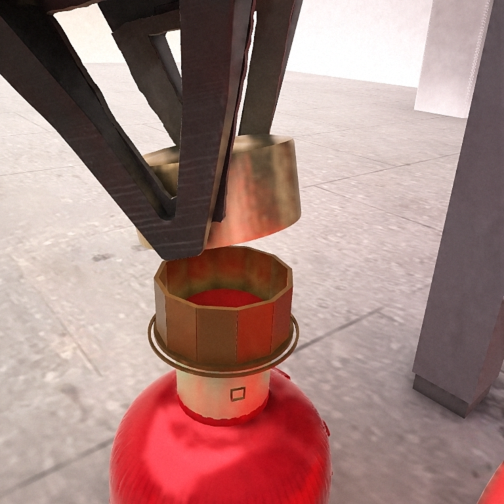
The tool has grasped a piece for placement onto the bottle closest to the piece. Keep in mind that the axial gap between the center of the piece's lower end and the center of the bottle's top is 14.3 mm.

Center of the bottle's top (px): (225, 272)
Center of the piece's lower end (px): (220, 226)
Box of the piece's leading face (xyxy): [139, 206, 301, 252]
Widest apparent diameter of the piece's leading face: 165 px
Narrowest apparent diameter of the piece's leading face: 37 px
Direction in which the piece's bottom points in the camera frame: [0.16, 0.95, 0.29]
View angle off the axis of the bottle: 62°
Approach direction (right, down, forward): [-0.03, 0.90, 0.43]
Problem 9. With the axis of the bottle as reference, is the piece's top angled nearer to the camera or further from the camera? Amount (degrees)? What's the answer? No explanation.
9° further
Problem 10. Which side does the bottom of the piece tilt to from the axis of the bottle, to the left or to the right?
Right
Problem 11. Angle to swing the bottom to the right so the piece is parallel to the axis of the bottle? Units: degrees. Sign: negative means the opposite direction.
-10
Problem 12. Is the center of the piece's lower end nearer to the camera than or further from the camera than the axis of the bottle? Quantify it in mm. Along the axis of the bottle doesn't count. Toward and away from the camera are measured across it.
2.1 mm further
